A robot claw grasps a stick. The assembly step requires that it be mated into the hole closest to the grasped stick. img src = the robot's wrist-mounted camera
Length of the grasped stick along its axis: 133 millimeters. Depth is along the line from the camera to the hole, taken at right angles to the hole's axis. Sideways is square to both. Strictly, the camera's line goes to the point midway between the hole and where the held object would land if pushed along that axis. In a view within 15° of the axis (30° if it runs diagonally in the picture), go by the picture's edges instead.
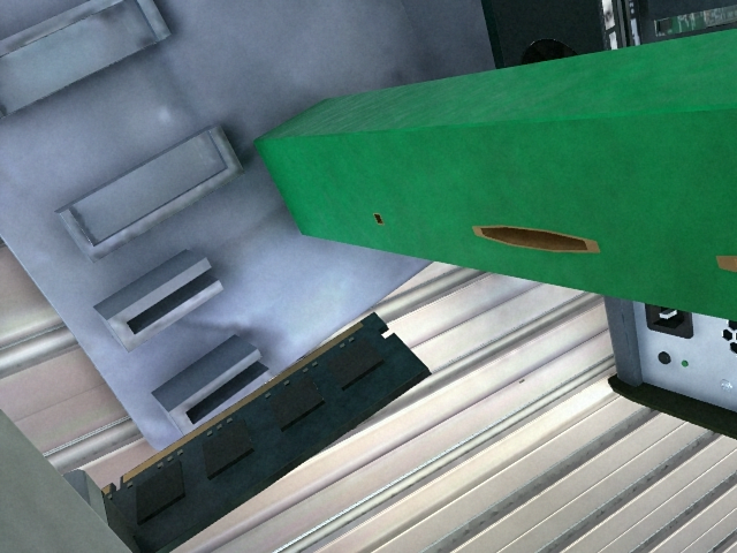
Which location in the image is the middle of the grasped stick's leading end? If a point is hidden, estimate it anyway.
(400, 339)
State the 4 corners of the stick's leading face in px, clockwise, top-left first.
(374, 311), (428, 366), (431, 372), (378, 317)
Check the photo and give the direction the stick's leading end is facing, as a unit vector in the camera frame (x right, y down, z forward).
[0.83, -0.54, 0.11]
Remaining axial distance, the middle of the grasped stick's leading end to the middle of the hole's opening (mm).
38 mm
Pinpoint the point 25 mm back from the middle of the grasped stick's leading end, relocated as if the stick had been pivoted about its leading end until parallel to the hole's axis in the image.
(296, 418)
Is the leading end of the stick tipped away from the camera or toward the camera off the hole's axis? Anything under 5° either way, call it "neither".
Toward
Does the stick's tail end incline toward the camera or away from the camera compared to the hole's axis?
Away
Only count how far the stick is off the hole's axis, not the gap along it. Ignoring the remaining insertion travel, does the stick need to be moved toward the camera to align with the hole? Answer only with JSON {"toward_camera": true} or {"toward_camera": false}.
{"toward_camera": false}
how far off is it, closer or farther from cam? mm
closer, 2 mm
